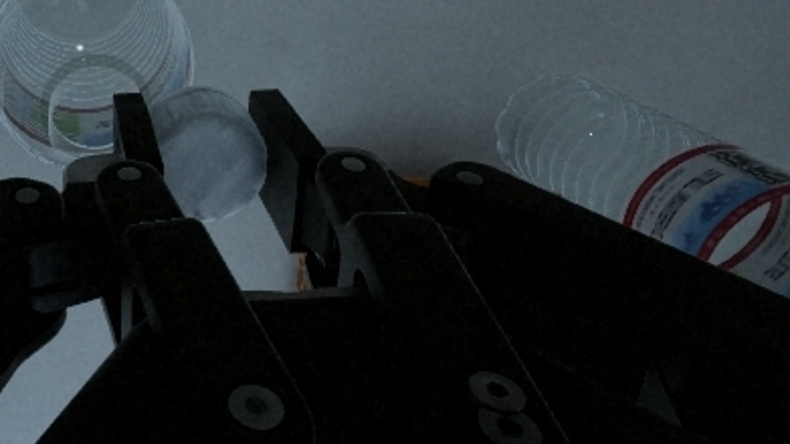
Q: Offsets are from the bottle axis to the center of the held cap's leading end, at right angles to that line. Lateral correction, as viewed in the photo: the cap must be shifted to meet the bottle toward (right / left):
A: Left

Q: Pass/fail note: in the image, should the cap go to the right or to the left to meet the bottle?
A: To the left

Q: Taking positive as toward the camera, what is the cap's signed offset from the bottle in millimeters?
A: -7.5 mm

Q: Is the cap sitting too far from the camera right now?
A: Yes

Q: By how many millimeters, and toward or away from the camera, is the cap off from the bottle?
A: 7.5 mm away from the camera.
